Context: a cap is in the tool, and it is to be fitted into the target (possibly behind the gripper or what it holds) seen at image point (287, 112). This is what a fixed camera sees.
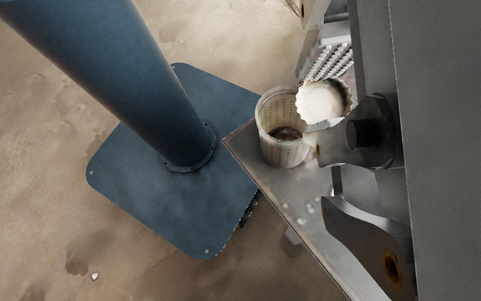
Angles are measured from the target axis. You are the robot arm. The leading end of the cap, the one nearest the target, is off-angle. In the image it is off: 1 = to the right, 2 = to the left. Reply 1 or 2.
2

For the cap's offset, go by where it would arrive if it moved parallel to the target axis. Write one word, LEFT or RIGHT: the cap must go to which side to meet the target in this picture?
LEFT

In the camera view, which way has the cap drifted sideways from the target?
To the right

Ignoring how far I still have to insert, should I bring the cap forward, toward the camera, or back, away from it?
I should bring it forward.

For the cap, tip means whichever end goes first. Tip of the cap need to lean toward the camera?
Yes

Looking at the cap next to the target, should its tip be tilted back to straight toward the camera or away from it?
Its tip should be tilted back toward the camera.

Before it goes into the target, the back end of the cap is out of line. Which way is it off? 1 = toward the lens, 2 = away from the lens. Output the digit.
1
